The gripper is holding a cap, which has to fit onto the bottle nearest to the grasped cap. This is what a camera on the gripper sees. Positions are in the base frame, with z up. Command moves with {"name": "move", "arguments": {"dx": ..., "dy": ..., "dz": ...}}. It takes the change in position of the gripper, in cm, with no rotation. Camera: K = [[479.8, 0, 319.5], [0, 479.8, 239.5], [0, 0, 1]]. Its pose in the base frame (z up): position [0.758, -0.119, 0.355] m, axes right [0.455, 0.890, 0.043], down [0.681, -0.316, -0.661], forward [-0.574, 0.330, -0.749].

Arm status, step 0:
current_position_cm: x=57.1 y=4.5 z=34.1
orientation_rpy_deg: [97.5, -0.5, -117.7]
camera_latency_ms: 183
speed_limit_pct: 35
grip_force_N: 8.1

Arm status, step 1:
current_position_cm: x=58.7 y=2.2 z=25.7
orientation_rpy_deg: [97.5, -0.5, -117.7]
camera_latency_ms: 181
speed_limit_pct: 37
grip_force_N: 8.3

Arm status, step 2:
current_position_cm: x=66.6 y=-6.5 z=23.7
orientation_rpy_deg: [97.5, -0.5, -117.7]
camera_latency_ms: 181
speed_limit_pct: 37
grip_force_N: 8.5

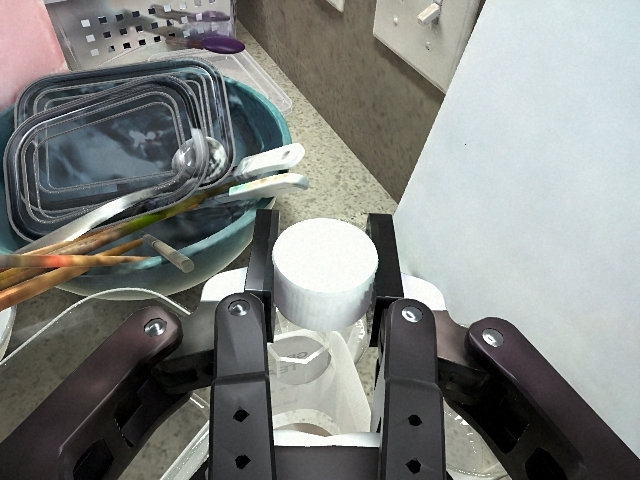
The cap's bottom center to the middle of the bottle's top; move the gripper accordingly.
{"name": "move", "arguments": {"dx": -0.3, "dy": -0.7, "dz": -2.3}}
